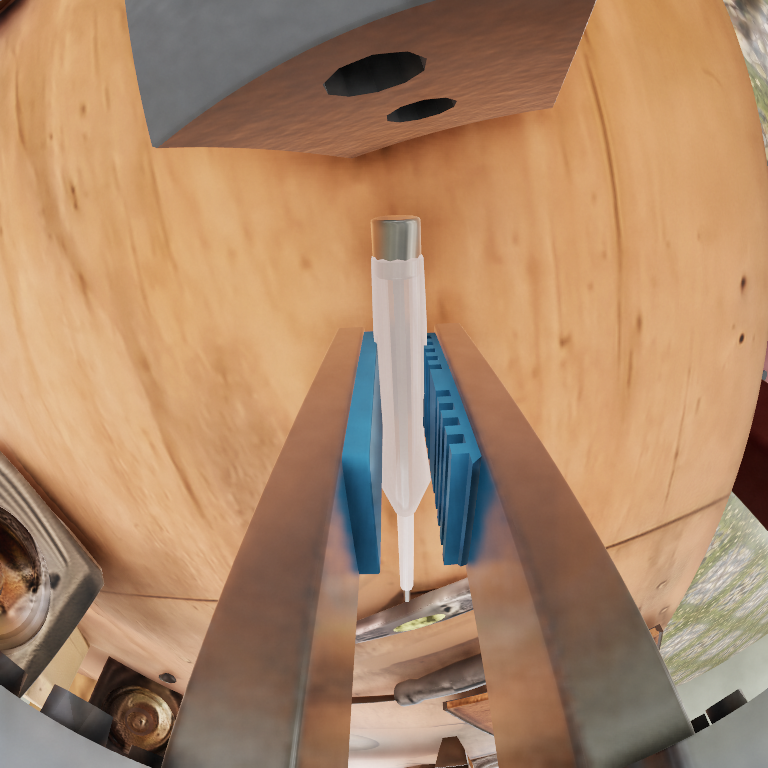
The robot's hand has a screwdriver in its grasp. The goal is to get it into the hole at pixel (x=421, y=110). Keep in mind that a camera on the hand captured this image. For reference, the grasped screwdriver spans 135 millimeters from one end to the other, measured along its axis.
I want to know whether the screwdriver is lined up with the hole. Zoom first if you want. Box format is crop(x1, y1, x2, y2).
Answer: crop(130, 20, 580, 470)
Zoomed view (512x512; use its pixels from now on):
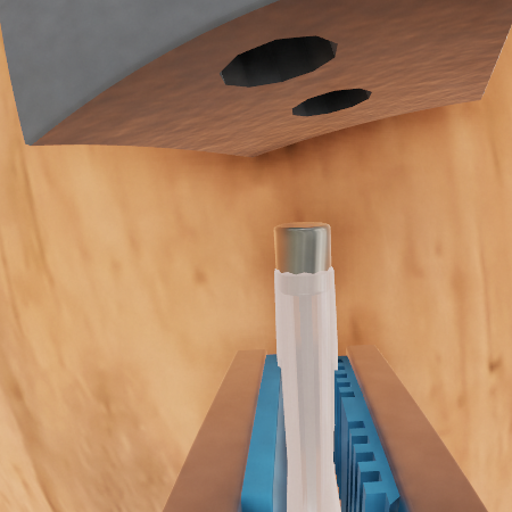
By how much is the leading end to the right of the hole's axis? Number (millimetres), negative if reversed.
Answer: -9.9
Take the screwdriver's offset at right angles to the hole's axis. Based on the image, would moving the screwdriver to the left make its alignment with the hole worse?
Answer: Yes
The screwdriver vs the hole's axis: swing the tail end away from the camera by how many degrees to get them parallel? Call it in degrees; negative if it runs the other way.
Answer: -7
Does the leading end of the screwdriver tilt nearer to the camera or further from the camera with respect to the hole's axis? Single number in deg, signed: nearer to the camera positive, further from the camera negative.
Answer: 7
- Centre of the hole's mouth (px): [331, 103]
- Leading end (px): [301, 224]
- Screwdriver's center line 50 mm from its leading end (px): [311, 474]
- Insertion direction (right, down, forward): [-0.27, -0.88, -0.39]
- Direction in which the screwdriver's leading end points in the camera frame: [-0.05, -0.85, -0.52]
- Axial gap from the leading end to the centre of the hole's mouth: 18.5 mm
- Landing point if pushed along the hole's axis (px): [270, 117]
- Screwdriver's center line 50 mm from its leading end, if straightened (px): [368, 486]
